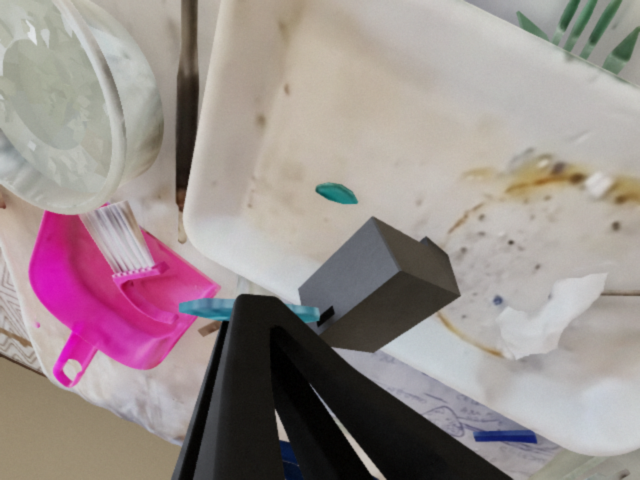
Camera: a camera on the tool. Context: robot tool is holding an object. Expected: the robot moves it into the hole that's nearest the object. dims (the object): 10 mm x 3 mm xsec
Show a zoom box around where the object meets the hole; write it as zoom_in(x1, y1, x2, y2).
zoom_in(250, 280, 350, 380)
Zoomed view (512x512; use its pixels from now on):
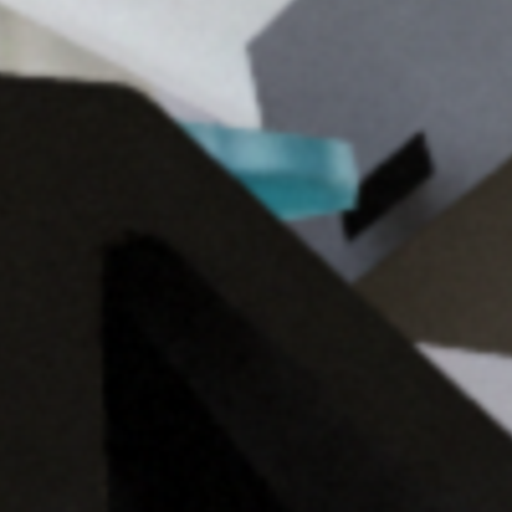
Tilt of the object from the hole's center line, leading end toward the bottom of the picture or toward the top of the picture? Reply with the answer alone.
Up
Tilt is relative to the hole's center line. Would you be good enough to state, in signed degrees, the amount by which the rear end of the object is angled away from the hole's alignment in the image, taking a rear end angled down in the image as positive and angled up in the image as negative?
+6.1°
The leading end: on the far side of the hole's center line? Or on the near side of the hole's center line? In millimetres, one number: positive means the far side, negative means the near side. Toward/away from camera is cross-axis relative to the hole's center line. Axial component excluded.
-0.2
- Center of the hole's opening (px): [384, 187]
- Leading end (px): [354, 185]
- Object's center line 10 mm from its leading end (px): [248, 178]
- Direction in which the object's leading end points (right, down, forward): [0.77, 0.22, 0.60]
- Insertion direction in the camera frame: [0.76, 0.32, 0.56]
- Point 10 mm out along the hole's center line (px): [282, 165]
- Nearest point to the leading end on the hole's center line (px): [354, 180]
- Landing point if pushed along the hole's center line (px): [384, 192]
